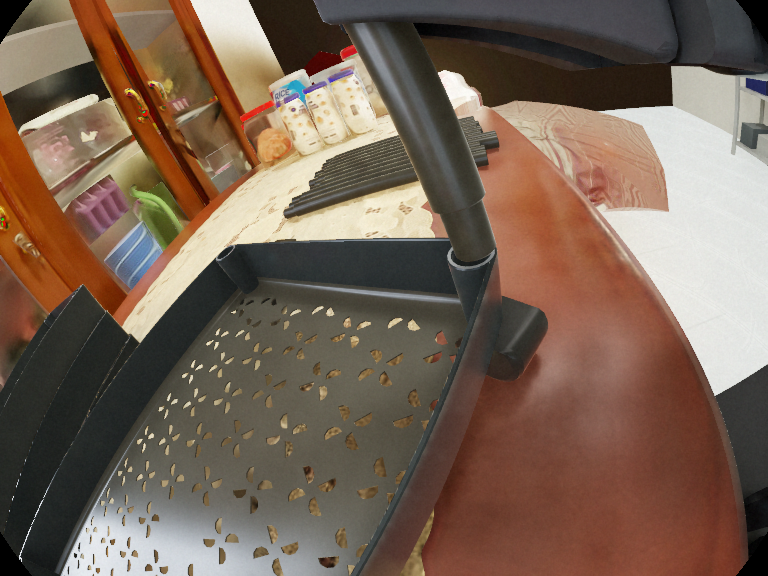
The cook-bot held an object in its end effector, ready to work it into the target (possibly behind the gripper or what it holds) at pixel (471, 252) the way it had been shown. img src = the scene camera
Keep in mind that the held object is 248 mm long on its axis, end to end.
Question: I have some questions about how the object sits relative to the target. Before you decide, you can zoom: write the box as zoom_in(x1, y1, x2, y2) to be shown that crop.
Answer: zoom_in(360, 90, 620, 350)
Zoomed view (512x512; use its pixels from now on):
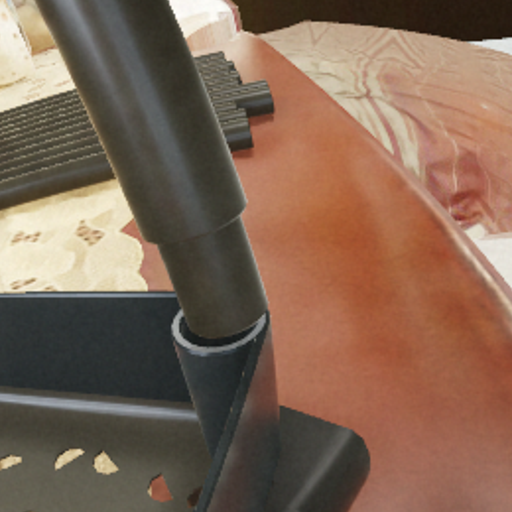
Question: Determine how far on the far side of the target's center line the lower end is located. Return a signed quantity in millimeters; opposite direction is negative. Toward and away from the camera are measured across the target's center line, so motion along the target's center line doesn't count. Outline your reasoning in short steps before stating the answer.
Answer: Lower end at (229, 316), target at (218, 320)
Gap along the axis ≈ 7.0 mm
Pushed straight in, it lands at (235, 348)
Its miss has a component of 31.5 px to the near side
Scale that way ≈ 3.63 px/mm
Offset = 31.5 / 3.63 = 8.7 mm
Final answer: -8.7
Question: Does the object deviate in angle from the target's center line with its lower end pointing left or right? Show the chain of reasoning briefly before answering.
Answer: Lower end at (229, 316)
50 mm back along its center line: (107, 11)
If it were straight, that would be at (144, 2)
The difference has a component of 39.5 px left
At about 7.68 px/mm, that's 39.5 / 7.68 = 5.1 mm
Its upper end leans asin(5.1 / 50) = 6° that way, so its lower end points right
Final answer: right
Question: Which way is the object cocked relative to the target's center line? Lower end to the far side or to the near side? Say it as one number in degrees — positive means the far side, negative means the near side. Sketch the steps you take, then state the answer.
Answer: If it were straight, the object would be seen about 53° from end-on
It's seen about 63° from end-on
Its upper end leans 63 - 53 = 10° to the far side, so its lower end points to the near side
Final answer: -10
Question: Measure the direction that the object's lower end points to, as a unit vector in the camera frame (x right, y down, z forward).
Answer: [0.42, 0.79, 0.45]
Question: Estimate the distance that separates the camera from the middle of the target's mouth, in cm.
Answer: 11.1 cm
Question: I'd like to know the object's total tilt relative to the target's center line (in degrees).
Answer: 11°
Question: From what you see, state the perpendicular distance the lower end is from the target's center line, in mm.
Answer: 8.9 mm
